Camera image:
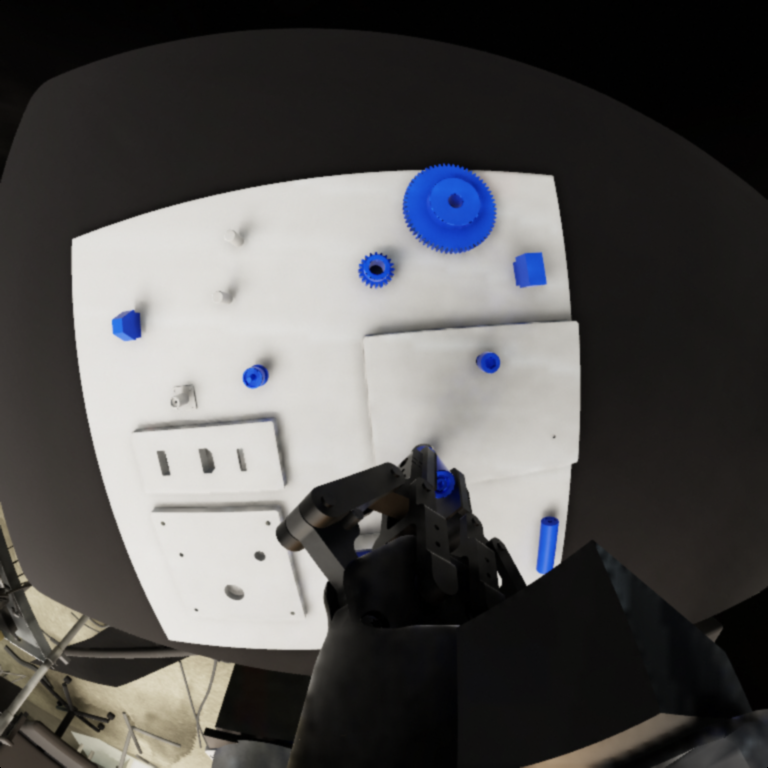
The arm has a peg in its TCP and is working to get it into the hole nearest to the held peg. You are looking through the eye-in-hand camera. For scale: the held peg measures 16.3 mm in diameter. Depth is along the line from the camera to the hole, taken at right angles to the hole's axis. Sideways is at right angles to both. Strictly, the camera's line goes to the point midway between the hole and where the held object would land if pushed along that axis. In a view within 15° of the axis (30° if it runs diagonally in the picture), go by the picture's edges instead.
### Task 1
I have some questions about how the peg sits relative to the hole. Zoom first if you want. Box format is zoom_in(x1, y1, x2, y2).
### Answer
zoom_in(370, 410, 470, 510)
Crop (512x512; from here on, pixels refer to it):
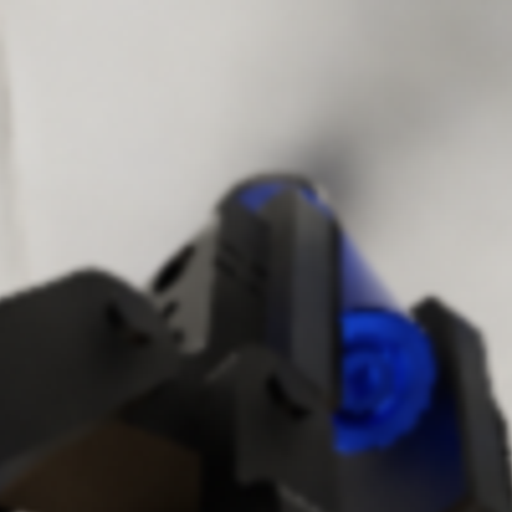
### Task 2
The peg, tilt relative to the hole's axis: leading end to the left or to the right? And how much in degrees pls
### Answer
left, 3°
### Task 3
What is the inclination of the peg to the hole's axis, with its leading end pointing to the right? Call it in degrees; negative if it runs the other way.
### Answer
-3
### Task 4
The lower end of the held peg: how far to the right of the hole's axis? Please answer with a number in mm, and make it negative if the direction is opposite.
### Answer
0
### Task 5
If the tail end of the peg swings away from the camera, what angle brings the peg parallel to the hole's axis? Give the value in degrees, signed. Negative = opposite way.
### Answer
1
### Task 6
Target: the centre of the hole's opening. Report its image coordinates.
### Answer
(272, 234)
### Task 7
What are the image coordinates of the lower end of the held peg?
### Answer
(272, 243)
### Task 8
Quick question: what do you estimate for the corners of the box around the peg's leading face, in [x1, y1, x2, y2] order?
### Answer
[209, 182, 334, 303]
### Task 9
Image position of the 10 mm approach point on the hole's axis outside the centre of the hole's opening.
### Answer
(285, 261)
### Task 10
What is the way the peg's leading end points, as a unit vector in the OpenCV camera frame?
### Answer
[-0.09, -0.11, 0.99]
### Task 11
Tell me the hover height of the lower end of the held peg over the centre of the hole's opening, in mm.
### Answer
2 mm
